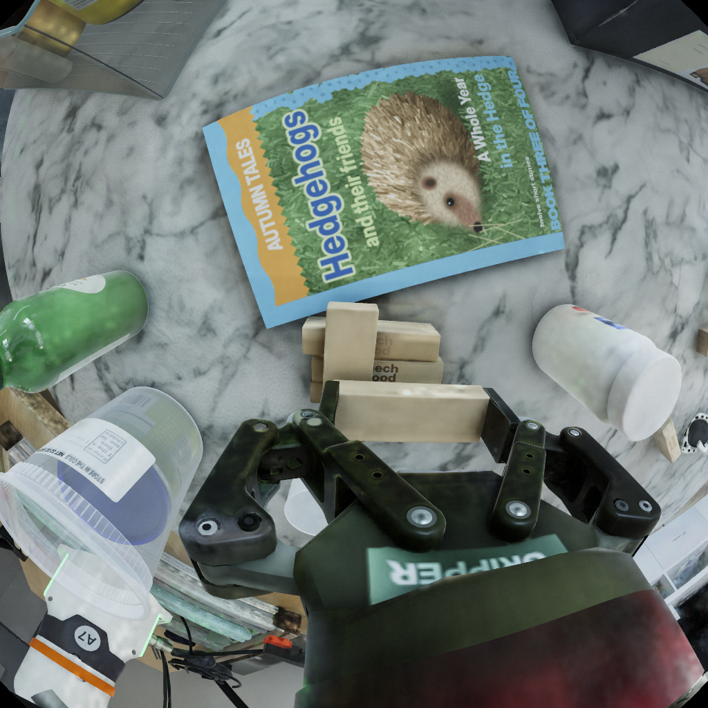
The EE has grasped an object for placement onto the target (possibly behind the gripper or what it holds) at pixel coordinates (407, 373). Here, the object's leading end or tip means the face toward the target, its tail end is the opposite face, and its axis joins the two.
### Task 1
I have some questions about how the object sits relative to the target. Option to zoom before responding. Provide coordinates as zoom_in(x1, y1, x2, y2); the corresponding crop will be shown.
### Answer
zoom_in(290, 290, 510, 510)
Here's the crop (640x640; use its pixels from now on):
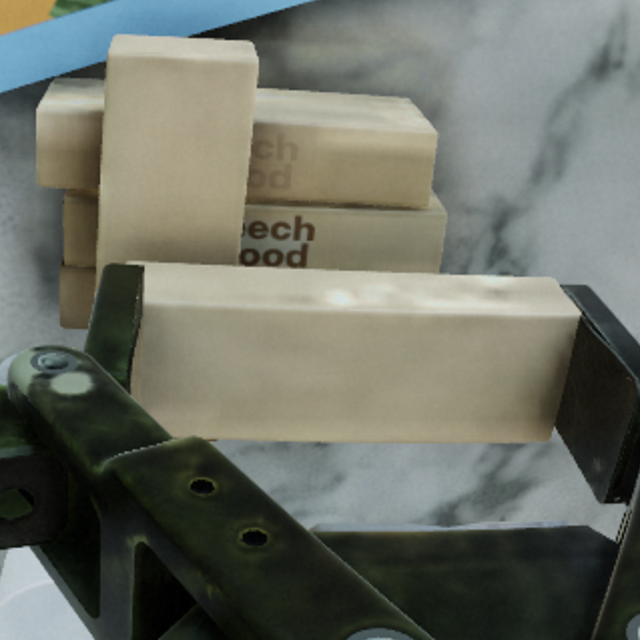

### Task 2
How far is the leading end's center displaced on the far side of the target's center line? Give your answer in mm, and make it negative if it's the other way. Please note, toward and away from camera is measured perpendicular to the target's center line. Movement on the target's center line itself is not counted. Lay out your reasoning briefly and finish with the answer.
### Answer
Leading end at (339, 335), target at (340, 243)
Gap along the axis ≈ 23.3 mm
Pushed straight on, it lands at (322, 277)
Its miss has a component of 26.2 px away from the camera
Scale that way ≈ 4.62 px/mm
Offset = 26.2 / 4.62 = 5.7 mm
Answer: 5.7

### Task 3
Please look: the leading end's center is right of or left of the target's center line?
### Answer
left
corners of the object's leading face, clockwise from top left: (124, 259), (554, 276), (527, 398), (120, 388)
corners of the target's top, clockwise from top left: (234, 203), (450, 211), (439, 281), (229, 274)
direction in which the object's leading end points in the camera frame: [0.01, -0.33, 0.94]
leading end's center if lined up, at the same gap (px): (360, 298)
